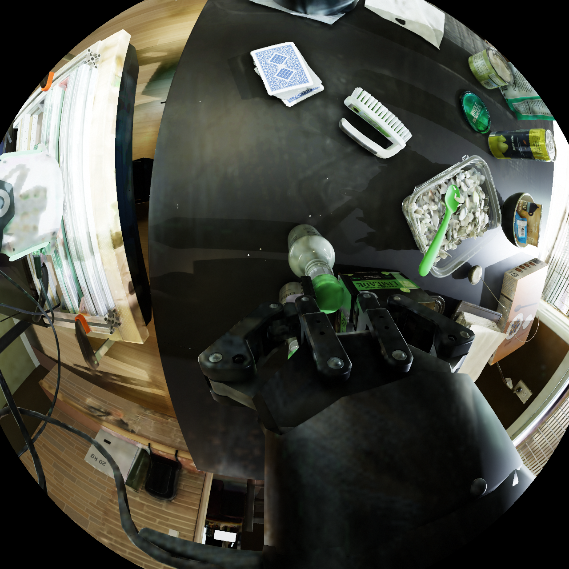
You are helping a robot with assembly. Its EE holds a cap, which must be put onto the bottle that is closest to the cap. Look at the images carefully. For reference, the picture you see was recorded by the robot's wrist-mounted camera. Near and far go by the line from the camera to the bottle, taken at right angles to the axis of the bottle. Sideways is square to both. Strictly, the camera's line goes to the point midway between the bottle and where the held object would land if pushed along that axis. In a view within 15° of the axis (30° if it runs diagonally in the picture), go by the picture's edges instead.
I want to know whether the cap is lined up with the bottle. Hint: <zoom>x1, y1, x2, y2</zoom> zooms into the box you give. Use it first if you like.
<zoom>280, 240, 380, 340</zoom>
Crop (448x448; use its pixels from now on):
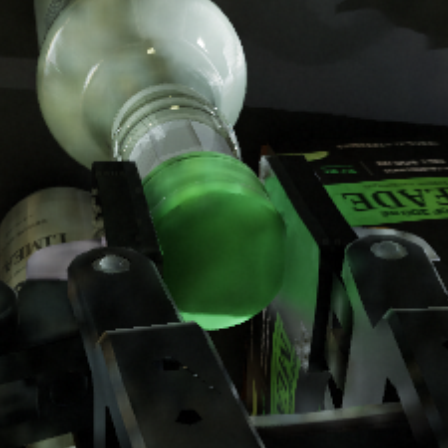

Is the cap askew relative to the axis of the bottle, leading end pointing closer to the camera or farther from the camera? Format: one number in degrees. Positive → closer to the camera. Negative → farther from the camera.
0

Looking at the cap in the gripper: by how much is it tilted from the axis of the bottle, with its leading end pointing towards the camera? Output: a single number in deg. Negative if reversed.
0

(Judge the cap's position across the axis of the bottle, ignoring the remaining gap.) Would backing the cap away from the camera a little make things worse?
Yes

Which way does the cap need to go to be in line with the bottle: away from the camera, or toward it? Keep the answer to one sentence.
It needs to go toward the camera.

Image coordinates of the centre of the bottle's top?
(191, 199)

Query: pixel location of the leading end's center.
(198, 217)

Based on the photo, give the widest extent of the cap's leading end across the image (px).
144 px

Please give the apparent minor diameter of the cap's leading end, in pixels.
128 px

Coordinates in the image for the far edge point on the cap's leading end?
(221, 274)

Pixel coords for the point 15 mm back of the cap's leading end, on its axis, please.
(213, 257)

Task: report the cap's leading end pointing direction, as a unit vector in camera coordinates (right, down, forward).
[-0.01, -0.41, 0.91]

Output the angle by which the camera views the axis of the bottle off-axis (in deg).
26 degrees

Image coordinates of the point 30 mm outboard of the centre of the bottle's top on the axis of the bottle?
(226, 283)

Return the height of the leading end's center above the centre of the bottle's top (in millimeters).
1.8 mm

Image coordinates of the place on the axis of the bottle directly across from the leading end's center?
(193, 203)
